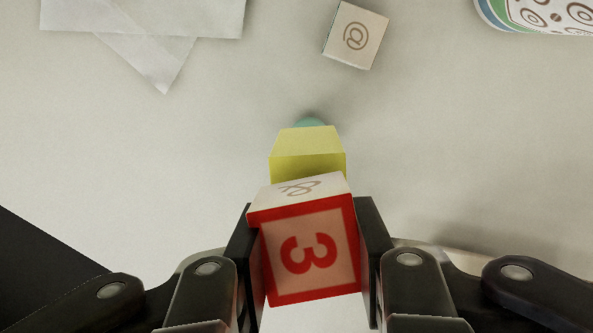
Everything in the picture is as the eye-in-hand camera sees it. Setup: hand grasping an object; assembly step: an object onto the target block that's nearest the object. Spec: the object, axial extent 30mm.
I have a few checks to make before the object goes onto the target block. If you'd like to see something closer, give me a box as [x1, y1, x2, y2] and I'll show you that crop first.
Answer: [220, 100, 410, 290]
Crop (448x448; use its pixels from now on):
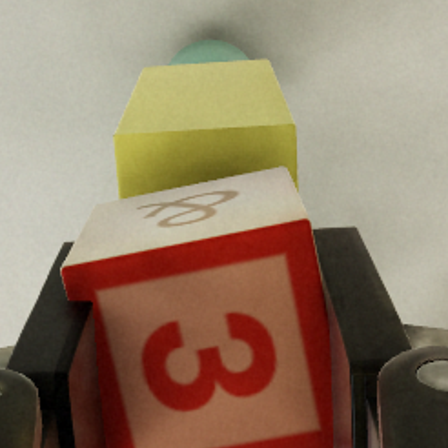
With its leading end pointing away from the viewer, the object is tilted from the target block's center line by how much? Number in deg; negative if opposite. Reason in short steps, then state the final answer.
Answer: If it were straight, the object would be seen about 24° from end-on
It's seen about 19° from end-on
Its back end leans 24 - 19 = 5° toward the viewer, so its leading end points away from the viewer
Answer: 5
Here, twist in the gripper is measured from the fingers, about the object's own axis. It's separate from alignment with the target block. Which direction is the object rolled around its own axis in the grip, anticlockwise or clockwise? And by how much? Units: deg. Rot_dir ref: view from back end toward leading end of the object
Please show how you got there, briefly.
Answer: Across its leading end, its midline runs from [115, 295] to [305, 258]
Square in the fingers, that would run from [112, 282] to [306, 271]
So it's rolled about 8° anticlockwise
Answer: 8° anticlockwise
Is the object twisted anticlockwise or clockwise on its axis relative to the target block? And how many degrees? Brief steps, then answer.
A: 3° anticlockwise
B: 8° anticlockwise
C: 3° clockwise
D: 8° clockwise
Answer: Across its leading end, its midline runs from [115, 295] to [305, 258]
Matched to the target block, that would run from [112, 282] to [306, 271]
So it's rolled about 8° anticlockwise
Answer: B
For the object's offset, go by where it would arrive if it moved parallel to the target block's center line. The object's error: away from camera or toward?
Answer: Away from the camera.
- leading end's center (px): [209, 276]
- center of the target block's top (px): [209, 215]
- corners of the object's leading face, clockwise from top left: [92, 204], [286, 164], [322, 348], [136, 382]
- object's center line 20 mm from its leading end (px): [209, 327]
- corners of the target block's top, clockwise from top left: [111, 133], [297, 122], [303, 294], [127, 302]
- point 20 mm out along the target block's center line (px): [209, 266]
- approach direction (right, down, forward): [0.03, -0.28, 0.96]
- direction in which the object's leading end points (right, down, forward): [0.03, -0.19, 0.98]
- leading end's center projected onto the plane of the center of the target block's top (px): [209, 261]
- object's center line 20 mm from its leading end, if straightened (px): [209, 340]
